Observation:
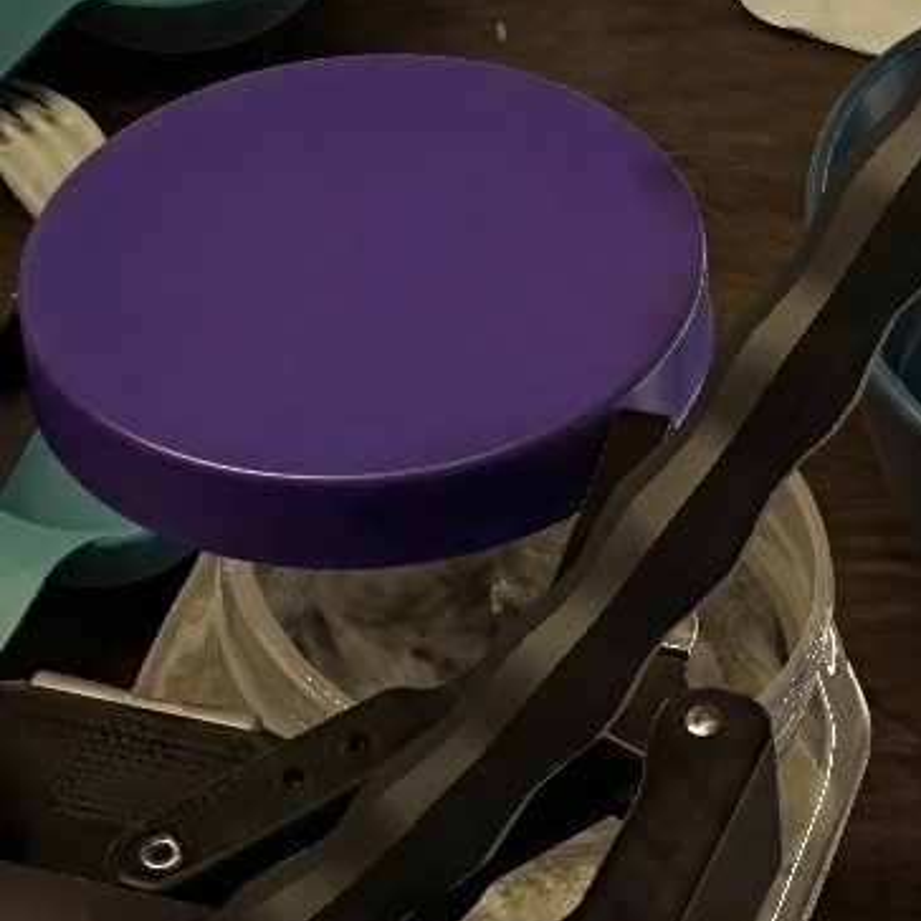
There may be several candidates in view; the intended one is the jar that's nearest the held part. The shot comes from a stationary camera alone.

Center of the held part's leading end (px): (370, 334)
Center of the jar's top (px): (536, 536)
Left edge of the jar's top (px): (232, 480)
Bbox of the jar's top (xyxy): [230, 323, 832, 772]
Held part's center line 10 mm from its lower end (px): (365, 277)
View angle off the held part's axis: 51 deg
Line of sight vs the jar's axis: 44 deg
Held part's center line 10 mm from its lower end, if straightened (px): (379, 281)
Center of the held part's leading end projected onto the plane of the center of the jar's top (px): (354, 442)

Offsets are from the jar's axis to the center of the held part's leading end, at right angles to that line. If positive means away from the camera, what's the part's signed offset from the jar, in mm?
+11.6 mm

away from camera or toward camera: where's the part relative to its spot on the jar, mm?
away from camera, 11.6 mm

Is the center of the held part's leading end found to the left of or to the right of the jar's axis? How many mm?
Left, 27.5 mm

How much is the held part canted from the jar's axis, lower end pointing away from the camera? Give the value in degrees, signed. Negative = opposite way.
-3

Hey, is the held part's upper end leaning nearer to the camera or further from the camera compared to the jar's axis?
Further

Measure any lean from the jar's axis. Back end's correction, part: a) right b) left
a

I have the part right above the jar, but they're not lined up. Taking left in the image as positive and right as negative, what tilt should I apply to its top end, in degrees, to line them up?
-11°
